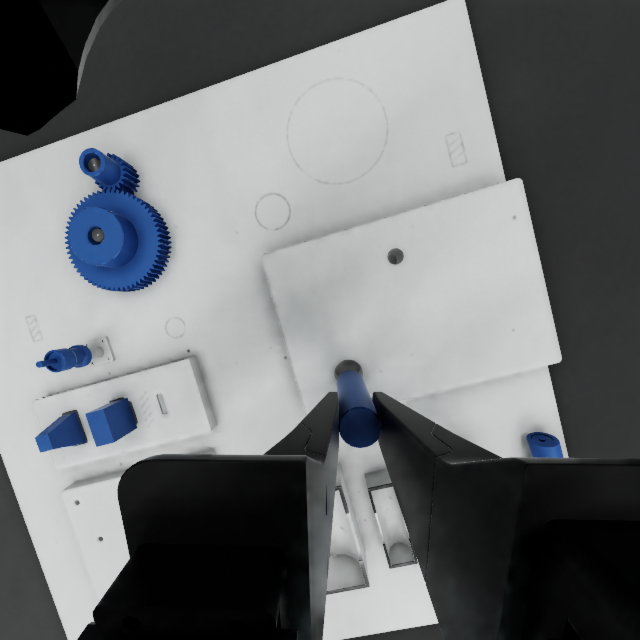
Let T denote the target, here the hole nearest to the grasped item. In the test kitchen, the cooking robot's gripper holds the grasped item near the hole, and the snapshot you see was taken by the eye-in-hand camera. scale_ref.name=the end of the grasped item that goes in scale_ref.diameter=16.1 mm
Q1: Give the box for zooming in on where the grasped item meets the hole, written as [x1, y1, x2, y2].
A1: [280, 340, 400, 460]
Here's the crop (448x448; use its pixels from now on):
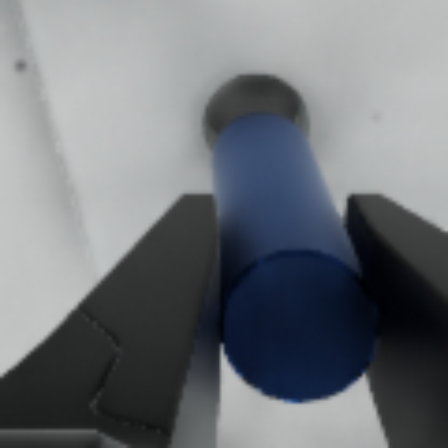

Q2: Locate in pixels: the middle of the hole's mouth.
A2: (256, 125)

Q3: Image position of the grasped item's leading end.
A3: (261, 160)

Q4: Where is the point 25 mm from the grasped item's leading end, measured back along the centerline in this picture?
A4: (276, 225)

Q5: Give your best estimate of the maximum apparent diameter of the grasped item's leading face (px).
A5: 103

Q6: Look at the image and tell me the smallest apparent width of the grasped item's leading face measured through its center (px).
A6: 99

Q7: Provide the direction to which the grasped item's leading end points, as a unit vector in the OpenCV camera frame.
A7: [0.05, -0.06, 1.00]

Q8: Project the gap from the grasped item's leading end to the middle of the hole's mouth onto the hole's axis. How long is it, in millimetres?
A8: 2.5 mm

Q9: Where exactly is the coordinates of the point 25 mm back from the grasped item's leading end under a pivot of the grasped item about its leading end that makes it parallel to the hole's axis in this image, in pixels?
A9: (276, 226)

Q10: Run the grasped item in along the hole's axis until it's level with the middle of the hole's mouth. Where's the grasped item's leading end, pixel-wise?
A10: (260, 155)

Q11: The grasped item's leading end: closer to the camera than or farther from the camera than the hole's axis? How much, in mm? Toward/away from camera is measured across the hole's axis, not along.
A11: 4.9 mm farther

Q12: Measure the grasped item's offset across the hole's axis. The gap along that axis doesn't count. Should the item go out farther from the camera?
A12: No

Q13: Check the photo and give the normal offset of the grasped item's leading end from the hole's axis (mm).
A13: 4.9
